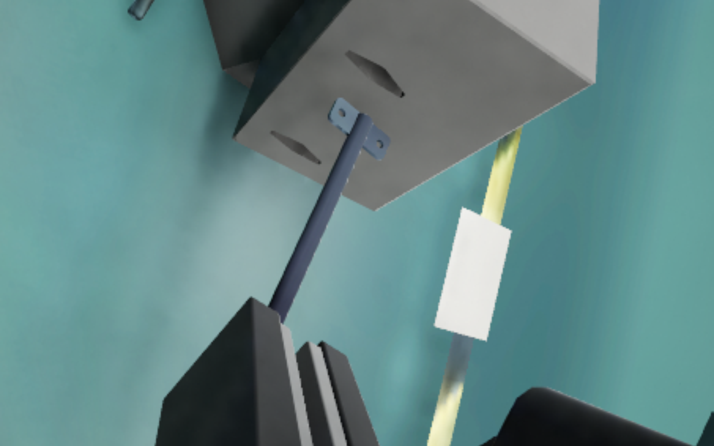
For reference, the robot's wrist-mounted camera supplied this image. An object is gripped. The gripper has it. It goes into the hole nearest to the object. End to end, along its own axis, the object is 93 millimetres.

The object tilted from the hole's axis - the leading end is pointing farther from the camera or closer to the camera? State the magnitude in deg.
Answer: 1° farther
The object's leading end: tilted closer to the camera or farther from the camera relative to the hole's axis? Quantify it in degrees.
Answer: 1° farther
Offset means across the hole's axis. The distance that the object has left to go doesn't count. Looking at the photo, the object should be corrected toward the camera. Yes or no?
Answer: No
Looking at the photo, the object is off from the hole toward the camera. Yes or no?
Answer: Yes
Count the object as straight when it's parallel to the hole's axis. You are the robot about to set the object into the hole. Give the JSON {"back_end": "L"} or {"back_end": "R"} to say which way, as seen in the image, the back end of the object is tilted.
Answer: {"back_end": "L"}
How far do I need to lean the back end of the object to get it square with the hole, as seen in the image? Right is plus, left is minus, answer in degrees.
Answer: 8°
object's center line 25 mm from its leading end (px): [329, 196]
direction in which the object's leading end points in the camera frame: [0.37, -0.82, 0.44]
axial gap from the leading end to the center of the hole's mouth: 18.2 mm
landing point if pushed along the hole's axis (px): [379, 64]
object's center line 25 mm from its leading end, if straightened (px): [343, 201]
